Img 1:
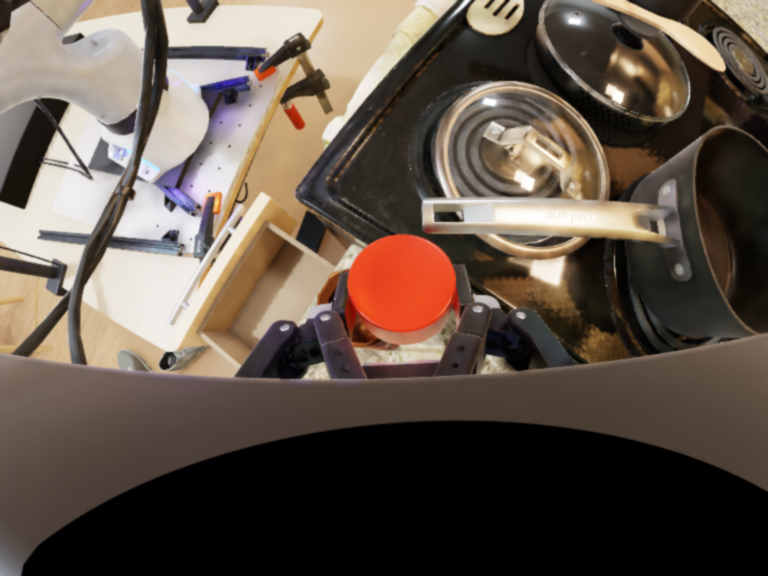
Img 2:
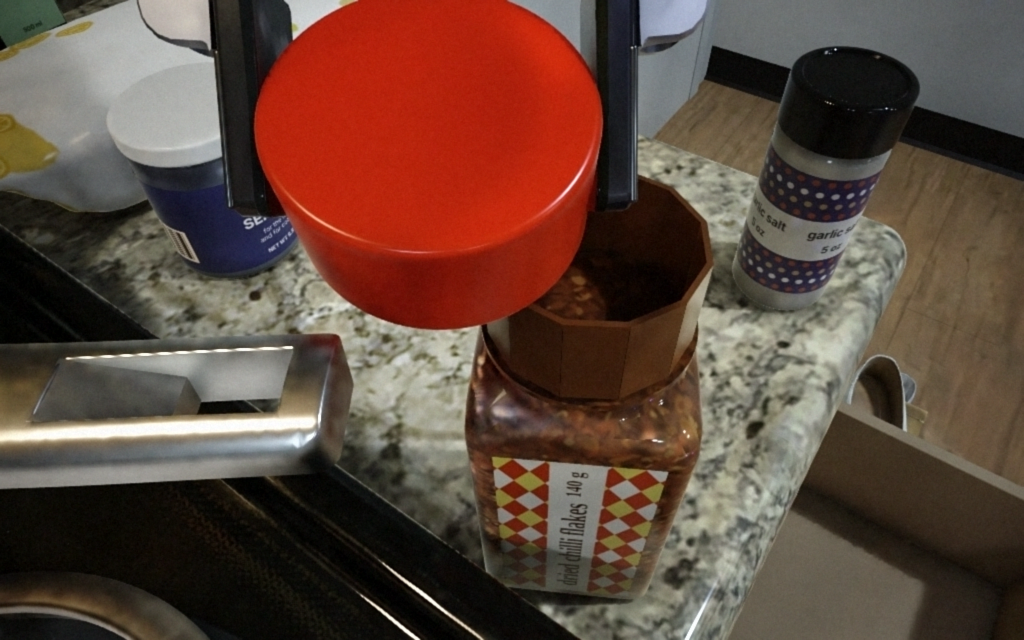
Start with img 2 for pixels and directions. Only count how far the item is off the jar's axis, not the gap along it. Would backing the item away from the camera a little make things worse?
No

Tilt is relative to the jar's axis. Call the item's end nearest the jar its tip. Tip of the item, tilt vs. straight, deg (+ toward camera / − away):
-16.2°

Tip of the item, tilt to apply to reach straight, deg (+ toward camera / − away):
16.2°

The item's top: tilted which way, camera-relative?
Toward the camera.

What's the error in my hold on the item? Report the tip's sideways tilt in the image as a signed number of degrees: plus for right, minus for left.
-1.8°

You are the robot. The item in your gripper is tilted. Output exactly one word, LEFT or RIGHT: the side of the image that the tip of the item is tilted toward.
LEFT

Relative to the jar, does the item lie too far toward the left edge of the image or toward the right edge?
It lies too far toward the left edge.
